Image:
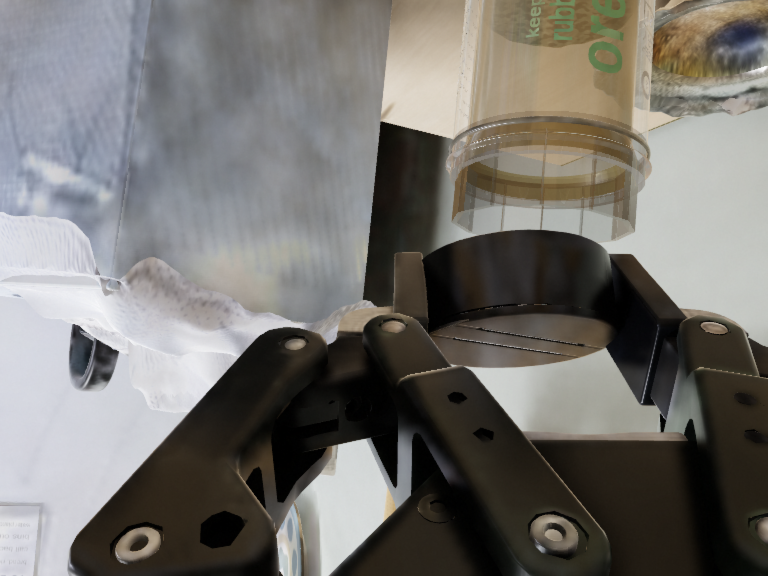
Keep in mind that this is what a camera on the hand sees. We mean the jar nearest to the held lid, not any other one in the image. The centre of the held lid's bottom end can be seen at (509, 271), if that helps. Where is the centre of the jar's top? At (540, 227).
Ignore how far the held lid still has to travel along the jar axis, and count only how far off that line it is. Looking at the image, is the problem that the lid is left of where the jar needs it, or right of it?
It's left of it.
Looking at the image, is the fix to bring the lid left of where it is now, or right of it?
The fix is to bring it right.
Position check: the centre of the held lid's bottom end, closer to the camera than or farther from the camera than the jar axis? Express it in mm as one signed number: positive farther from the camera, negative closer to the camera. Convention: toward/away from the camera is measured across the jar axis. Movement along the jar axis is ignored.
9.1
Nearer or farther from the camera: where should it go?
nearer
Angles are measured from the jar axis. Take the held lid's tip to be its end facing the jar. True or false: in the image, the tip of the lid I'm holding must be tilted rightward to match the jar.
True
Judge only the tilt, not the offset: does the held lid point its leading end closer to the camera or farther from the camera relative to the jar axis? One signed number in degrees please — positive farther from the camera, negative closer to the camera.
13
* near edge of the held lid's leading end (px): (506, 230)
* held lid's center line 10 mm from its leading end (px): (512, 307)
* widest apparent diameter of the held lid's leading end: 197 px
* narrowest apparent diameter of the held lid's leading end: 73 px
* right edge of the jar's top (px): (634, 232)
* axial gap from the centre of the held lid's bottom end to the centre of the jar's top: 10.1 mm
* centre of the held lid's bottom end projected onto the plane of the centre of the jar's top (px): (512, 233)
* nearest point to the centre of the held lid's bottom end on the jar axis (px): (536, 267)
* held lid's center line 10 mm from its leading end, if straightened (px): (505, 309)
